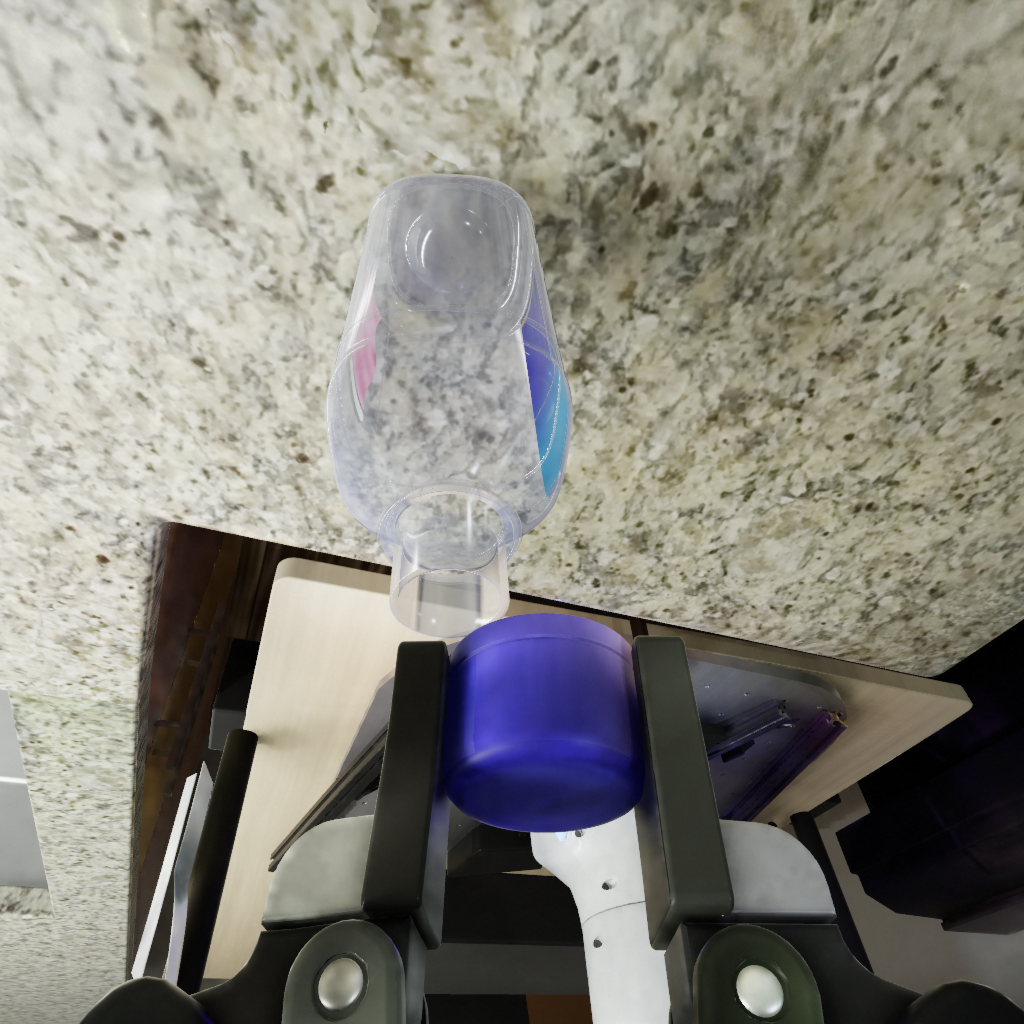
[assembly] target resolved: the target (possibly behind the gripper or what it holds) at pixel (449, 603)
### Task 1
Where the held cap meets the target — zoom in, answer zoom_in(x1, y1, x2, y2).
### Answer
zoom_in(210, 330, 820, 940)
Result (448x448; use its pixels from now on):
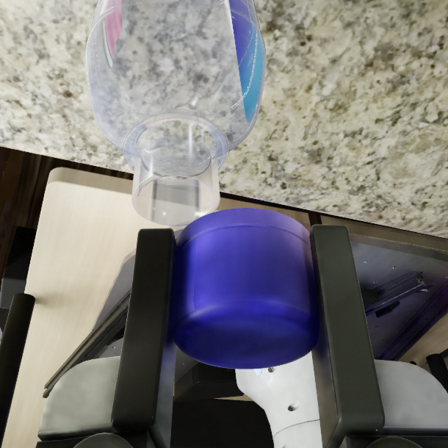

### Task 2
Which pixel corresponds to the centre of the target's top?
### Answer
(176, 200)

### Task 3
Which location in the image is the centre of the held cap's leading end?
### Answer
(243, 248)

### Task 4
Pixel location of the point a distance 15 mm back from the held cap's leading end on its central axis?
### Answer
(245, 312)

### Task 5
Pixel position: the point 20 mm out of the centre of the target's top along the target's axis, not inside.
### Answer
(175, 263)

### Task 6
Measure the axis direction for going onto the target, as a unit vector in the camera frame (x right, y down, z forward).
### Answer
[-0.05, -0.70, 0.71]

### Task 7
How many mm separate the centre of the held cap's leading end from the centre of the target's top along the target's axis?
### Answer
26.9 mm

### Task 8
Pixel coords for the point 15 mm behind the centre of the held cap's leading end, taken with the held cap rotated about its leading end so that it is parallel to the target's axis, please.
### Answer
(250, 312)

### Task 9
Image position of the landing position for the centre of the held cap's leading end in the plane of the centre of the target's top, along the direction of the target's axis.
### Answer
(235, 160)

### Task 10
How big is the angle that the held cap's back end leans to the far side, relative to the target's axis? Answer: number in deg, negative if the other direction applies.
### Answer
-0.5

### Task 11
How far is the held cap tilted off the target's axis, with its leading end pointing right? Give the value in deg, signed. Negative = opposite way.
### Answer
3.4

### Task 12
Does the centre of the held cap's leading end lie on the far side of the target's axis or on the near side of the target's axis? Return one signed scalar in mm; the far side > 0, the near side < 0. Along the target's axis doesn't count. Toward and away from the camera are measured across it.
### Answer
-16.3
